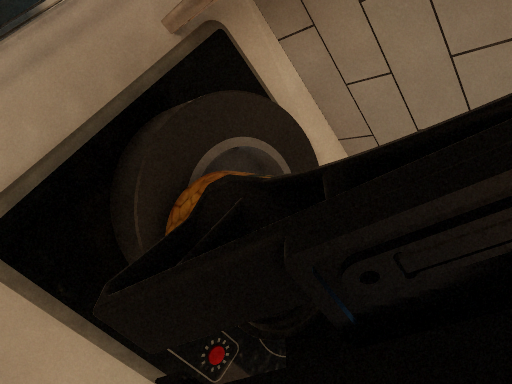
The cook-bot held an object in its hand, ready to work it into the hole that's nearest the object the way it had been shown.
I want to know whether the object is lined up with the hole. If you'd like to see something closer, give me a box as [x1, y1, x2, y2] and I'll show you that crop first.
[90, 104, 370, 384]
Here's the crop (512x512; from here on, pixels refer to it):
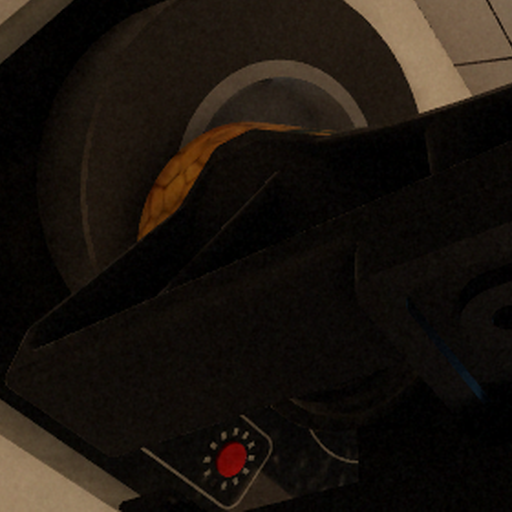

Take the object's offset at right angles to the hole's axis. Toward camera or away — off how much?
15.2 mm toward the camera.

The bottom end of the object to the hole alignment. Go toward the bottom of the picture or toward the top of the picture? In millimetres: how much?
16.7 mm up

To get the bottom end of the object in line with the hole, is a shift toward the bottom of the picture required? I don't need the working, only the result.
no
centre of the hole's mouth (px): [287, 183]
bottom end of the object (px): [244, 233]
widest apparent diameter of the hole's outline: 213 px
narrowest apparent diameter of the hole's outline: 174 px
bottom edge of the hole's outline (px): [270, 290]
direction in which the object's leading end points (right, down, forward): [-0.58, -0.11, 0.81]
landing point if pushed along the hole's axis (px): [237, 231]
